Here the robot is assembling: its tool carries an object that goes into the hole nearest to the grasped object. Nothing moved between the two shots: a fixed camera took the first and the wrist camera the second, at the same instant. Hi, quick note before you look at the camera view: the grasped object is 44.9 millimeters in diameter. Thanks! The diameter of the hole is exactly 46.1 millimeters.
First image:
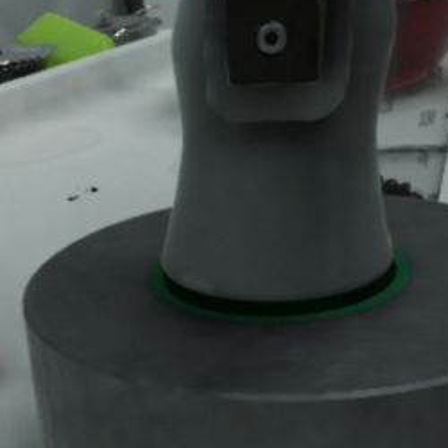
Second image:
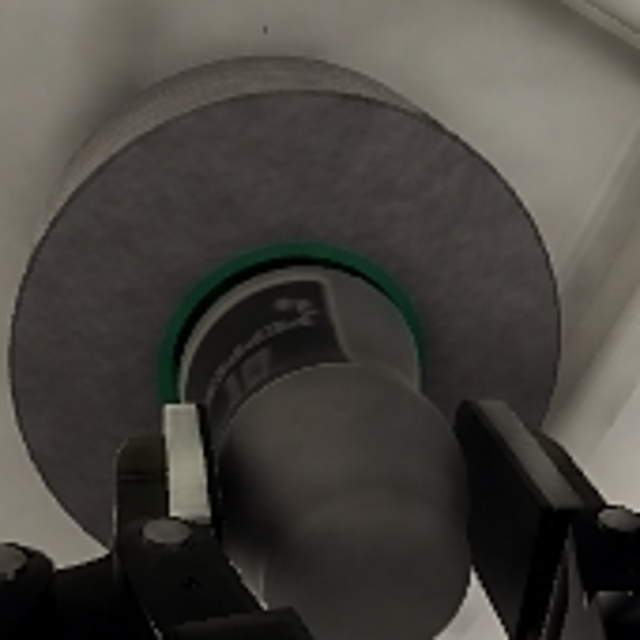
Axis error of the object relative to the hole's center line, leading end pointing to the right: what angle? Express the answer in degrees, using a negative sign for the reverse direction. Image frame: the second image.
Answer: -1
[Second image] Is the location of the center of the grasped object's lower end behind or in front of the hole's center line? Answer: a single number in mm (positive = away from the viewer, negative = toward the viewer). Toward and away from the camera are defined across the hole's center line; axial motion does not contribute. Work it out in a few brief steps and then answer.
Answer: The second image: leading end at [299, 380], hole at [293, 372]
The first image: leading end at [272, 257], hole at [274, 269]
Let g be the gap along the axis, d the offset away from the second image's camera, and s the offset to the right in the second image
s ≈ 0.6 mm
In the second image it looks 1.8 mm out along the axis: 0.43 g + 0.9 d = 1.8
In the first image it looks 2.4 mm out along the axis: 0.93 g - 0.09 d - 0.37 s = 2.4
Solving: g = 2.9 mm, d = 0.6 mm
Answer: 0.6
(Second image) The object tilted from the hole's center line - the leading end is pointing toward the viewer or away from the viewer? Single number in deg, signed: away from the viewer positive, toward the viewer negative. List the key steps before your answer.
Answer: Leading end at [299, 380]
50 mm back along its center line: [347, 518]
If it were straight, that would be at [346, 524]
The difference has a component of 5.7 px toward the viewer
At about 5.68 px/mm, that's 5.7 / 5.68 = 1.0 mm
Its rear end leans asin(1.0 / 50) = 1° that way, so its leading end points away from the viewer
Answer: 1
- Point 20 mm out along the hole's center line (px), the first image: [275, 175]
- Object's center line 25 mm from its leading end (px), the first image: [276, 137]
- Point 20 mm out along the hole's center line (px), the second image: [309, 420]
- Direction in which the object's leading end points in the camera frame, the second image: [0.00, -0.34, 0.94]
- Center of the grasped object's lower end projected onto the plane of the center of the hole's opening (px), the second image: [297, 374]
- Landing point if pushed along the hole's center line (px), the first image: [272, 270]
